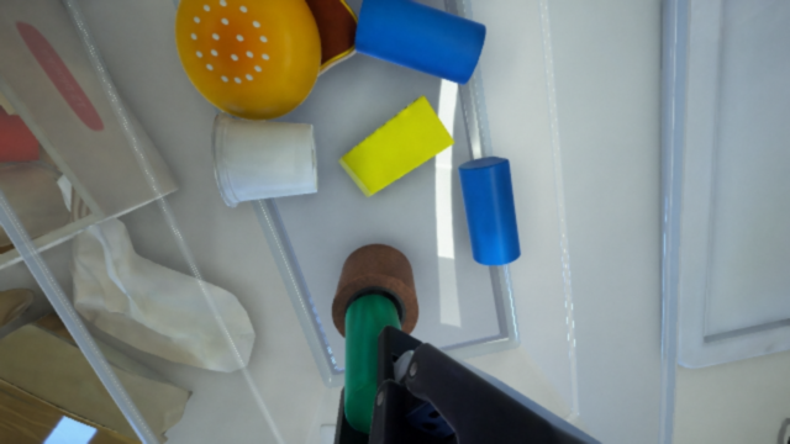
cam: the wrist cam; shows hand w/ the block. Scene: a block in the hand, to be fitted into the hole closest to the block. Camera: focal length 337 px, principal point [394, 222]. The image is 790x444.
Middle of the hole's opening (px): [375, 313]
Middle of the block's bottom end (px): [371, 316]
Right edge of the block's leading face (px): [397, 316]
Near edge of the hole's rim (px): [376, 289]
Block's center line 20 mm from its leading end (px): [373, 340]
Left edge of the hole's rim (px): [347, 312]
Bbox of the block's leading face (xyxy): [345, 293, 396, 338]
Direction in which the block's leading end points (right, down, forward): [-0.12, -0.33, 0.94]
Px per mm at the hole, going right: 1.8
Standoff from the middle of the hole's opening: 2.9 mm
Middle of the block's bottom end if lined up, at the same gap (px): [375, 316]
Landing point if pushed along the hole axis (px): [371, 313]

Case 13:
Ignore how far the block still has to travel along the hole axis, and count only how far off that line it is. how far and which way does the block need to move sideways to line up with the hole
2.0 mm right

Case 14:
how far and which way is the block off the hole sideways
2.0 mm left

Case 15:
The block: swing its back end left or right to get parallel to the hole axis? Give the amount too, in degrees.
6 deg left

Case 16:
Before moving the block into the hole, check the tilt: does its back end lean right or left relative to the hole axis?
Right

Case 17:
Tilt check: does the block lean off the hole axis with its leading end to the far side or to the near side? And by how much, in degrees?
1 deg to the near side
